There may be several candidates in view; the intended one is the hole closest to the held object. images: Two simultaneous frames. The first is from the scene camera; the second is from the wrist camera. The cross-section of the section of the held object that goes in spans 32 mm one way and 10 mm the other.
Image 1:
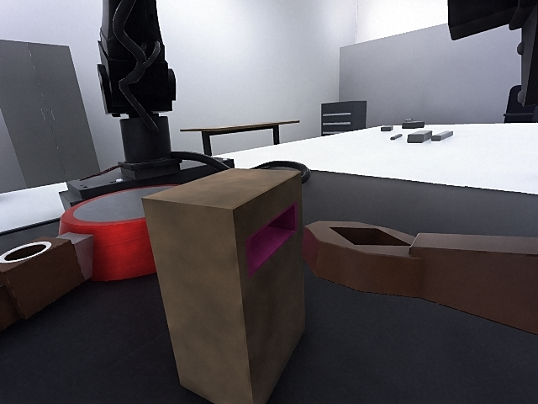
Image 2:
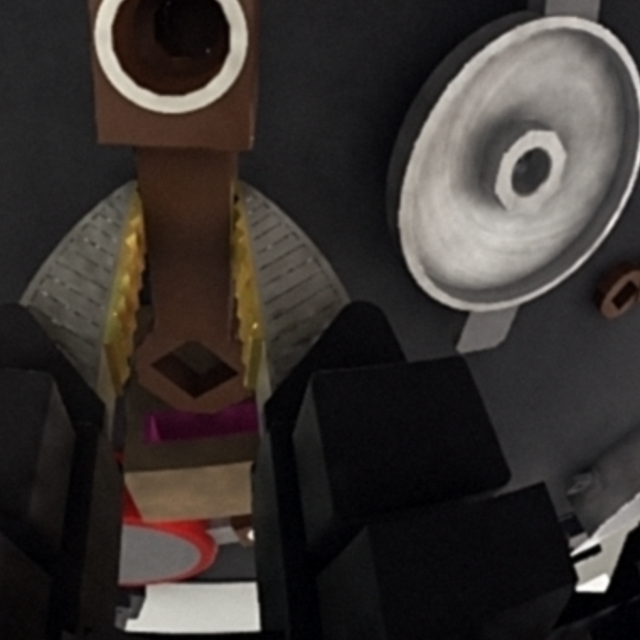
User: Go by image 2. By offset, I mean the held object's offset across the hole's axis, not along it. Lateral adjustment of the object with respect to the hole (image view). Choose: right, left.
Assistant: Right

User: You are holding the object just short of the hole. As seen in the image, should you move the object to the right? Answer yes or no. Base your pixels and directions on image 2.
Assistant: Yes

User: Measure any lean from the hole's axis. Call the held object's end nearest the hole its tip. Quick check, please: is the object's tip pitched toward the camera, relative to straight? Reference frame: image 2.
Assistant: Yes

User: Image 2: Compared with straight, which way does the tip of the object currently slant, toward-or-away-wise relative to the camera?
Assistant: Toward the camera

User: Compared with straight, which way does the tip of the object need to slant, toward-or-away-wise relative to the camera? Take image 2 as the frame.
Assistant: Away from the camera

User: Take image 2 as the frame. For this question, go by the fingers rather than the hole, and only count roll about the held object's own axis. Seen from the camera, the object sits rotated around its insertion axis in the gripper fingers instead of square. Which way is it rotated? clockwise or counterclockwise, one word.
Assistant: clockwise

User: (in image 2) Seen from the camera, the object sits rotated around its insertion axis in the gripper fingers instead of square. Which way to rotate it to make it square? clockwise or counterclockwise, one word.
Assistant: counterclockwise

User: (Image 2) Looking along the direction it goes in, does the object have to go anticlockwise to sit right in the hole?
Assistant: Yes

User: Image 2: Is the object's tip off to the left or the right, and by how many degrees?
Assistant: The left, 7.1°
